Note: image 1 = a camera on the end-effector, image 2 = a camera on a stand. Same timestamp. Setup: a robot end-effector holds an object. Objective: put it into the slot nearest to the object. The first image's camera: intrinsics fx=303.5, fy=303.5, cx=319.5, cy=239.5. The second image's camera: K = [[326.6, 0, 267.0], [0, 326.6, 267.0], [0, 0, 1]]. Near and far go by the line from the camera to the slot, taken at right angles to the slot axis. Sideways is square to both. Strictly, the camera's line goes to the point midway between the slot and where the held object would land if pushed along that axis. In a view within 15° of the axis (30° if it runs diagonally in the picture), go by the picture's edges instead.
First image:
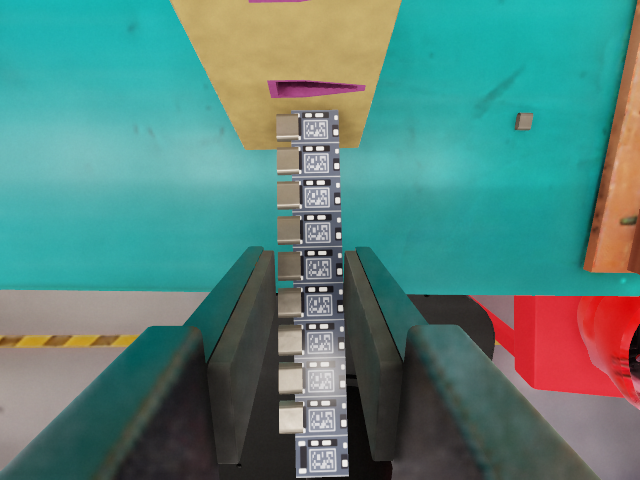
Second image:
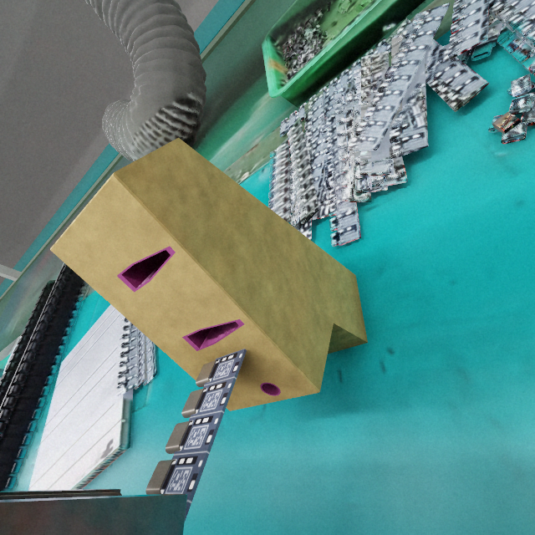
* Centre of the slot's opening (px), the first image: (317, 88)
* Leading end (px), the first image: (307, 110)
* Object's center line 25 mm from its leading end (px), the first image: (310, 187)
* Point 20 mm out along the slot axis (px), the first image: (319, 154)
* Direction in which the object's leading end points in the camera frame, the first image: [-0.04, -1.00, 0.09]
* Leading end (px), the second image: (226, 356)
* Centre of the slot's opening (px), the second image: (214, 333)
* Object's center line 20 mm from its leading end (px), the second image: (204, 410)
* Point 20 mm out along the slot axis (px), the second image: (184, 384)
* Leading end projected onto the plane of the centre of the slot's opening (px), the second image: (227, 354)
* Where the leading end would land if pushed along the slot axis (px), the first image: (307, 109)
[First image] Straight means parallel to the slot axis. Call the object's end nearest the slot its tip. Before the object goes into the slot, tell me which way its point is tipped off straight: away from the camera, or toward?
Toward
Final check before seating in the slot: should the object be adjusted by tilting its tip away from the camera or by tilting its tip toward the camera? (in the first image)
It should be adjusted by tilting its tip 4° away from the camera.
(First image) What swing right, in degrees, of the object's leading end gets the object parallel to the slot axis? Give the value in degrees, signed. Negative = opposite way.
0
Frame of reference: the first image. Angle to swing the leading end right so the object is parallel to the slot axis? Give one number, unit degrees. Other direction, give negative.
0
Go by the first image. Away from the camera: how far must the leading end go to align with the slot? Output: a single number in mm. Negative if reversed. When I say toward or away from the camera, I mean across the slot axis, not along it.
-9.7
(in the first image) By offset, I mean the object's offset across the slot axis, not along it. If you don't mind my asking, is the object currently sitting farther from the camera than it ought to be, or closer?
farther
